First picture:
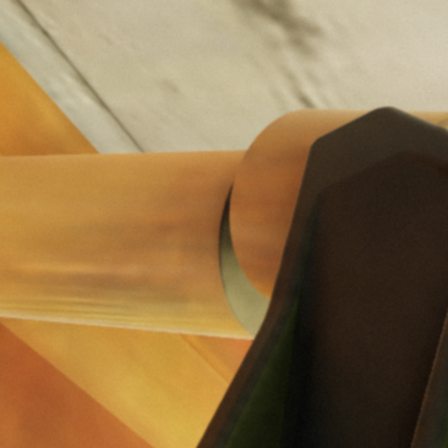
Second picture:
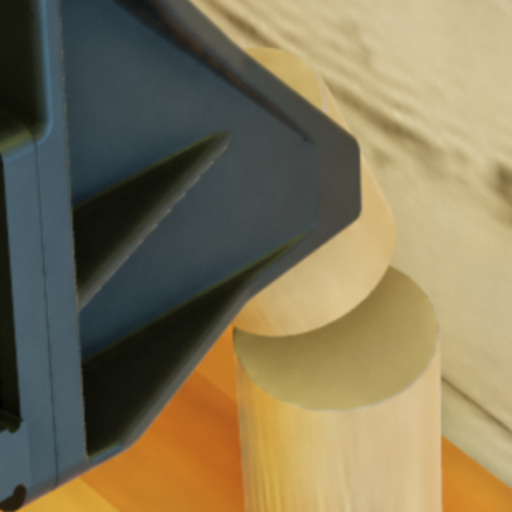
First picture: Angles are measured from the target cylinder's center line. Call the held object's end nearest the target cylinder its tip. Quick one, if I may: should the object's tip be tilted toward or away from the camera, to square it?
Toward
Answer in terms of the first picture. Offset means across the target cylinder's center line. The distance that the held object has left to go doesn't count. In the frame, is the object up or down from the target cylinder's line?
It's up from the line in the frame.
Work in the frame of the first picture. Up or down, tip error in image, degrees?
Up 5.2°
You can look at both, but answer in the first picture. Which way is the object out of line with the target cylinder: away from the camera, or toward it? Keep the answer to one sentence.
It is out of line toward the camera.
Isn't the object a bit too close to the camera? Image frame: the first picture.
Yes
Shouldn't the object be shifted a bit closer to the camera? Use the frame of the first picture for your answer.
No
